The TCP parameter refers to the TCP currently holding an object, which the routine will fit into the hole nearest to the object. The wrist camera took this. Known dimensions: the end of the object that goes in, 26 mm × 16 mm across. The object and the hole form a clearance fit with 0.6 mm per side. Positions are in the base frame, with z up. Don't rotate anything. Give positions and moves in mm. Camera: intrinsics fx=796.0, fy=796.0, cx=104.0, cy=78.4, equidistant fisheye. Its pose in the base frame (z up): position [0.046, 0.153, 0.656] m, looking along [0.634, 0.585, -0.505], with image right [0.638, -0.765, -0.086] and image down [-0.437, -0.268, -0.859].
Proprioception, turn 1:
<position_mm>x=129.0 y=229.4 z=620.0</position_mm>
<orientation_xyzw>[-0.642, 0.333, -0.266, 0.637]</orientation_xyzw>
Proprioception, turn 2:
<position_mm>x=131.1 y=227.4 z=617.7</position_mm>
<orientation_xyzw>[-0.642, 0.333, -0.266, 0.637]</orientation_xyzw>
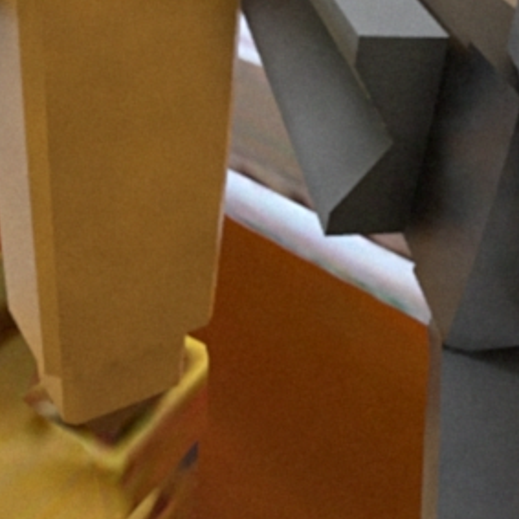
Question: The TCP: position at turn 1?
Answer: x=129.0 y=229.4 z=620.0
